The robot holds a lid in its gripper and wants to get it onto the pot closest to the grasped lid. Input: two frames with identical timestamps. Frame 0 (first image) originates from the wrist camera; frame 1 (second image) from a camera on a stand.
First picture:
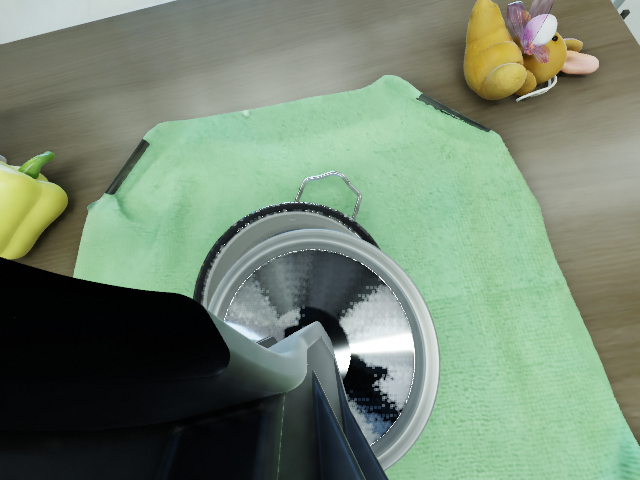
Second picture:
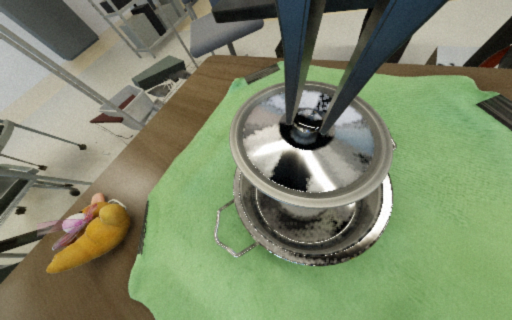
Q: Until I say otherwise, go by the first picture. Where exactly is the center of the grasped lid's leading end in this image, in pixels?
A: x=310, y=348

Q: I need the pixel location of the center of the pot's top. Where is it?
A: x=290, y=297

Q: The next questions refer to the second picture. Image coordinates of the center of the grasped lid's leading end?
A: x=304, y=131

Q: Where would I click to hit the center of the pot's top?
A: x=301, y=176

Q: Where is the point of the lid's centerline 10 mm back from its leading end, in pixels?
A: x=308, y=121

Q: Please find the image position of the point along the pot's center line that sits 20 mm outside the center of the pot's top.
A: x=301, y=164

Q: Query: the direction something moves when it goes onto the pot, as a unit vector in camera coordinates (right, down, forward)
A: [0.26, 0.45, 0.85]

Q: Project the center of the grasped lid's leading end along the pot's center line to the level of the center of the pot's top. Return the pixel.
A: x=304, y=145

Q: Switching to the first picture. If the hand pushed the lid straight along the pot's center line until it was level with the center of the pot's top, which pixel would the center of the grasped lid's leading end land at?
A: x=315, y=345

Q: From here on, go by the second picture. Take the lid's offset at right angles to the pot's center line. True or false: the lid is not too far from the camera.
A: False

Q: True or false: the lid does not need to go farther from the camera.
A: True

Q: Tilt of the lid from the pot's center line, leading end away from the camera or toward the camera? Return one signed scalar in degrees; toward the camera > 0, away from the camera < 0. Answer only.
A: 2

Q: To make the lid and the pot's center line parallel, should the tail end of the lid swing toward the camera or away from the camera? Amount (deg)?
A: toward, 2°

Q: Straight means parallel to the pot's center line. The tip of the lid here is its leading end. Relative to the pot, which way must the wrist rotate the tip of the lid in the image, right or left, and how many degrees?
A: Right, 11 degrees

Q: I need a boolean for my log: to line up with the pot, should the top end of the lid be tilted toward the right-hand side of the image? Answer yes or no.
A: no
